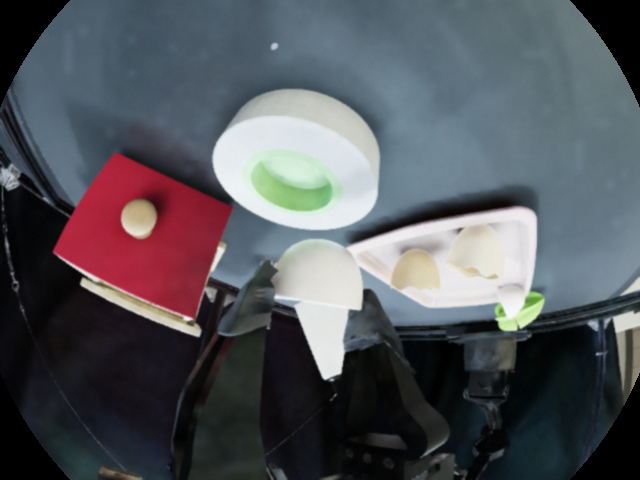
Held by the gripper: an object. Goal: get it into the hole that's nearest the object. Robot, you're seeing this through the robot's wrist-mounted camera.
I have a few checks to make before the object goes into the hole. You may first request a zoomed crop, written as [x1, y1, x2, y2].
[180, 80, 450, 350]
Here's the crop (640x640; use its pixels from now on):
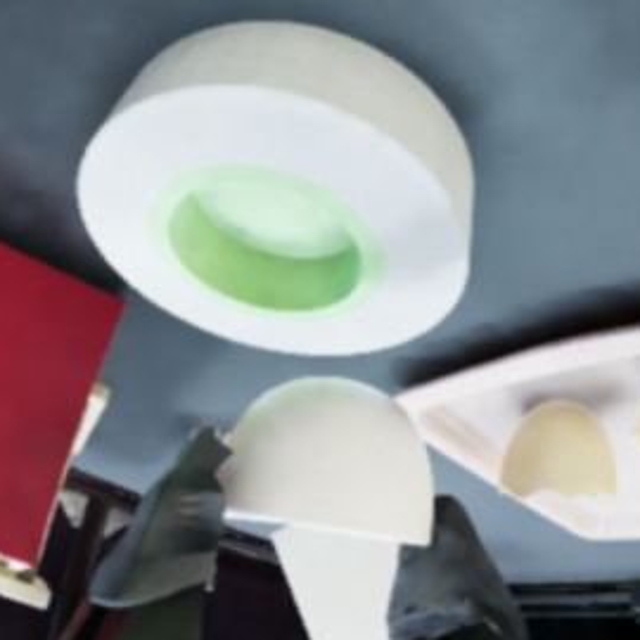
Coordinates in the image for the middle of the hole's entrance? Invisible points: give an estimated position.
[262, 255]
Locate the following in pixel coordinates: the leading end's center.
[342, 384]
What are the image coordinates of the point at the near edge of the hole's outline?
[271, 186]
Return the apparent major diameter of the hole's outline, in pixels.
201
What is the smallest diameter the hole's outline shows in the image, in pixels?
119
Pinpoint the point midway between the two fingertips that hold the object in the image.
[330, 466]
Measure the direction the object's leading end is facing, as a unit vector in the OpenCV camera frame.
[0.17, -0.95, 0.27]
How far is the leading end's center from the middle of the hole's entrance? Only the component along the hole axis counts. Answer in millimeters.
23.7 mm
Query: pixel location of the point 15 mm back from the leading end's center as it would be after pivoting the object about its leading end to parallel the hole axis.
[326, 461]
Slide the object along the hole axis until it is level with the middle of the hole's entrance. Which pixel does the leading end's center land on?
[363, 280]
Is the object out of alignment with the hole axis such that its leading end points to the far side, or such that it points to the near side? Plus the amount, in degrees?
10 deg to the near side
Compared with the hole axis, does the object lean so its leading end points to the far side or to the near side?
near side
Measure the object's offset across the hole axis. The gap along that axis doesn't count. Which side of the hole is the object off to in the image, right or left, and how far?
Right, 21.1 mm
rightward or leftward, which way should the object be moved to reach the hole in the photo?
leftward
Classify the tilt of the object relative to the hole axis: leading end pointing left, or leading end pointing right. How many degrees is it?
3 deg left
